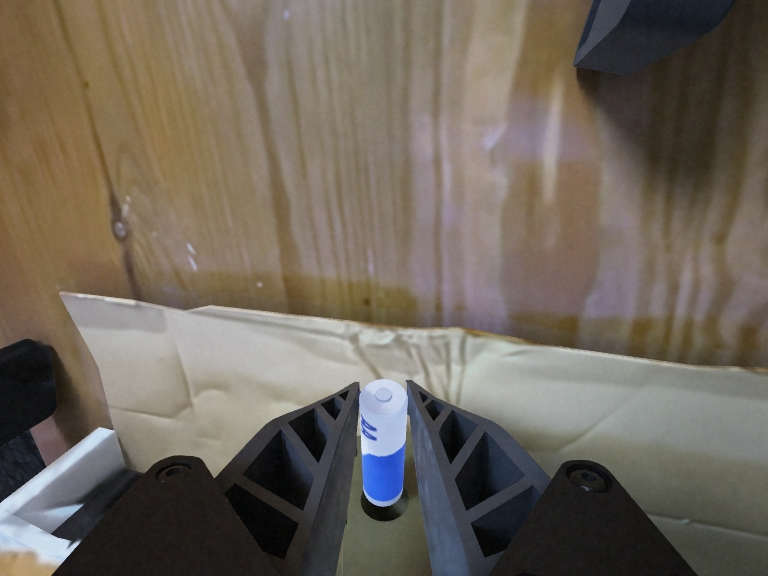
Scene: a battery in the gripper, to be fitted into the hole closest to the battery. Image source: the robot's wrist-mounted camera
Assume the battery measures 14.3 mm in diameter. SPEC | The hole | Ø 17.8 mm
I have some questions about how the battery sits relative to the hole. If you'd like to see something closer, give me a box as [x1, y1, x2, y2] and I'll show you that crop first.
[270, 280, 520, 530]
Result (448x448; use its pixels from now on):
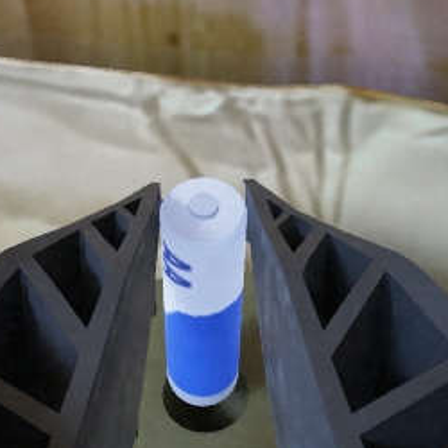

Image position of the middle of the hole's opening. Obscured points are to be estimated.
(205, 392)

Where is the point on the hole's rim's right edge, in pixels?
(249, 391)

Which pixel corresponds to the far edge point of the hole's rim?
(204, 357)

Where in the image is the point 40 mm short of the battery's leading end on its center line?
(203, 243)

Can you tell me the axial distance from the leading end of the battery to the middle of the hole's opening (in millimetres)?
5.5 mm

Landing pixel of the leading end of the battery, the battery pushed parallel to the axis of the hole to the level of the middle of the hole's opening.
(203, 392)

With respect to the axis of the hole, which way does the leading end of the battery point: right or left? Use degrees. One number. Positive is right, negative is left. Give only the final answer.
-1

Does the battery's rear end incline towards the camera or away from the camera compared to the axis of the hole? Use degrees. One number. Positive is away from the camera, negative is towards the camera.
-13

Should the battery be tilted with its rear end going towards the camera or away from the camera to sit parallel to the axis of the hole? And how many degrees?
Away, 13 degrees
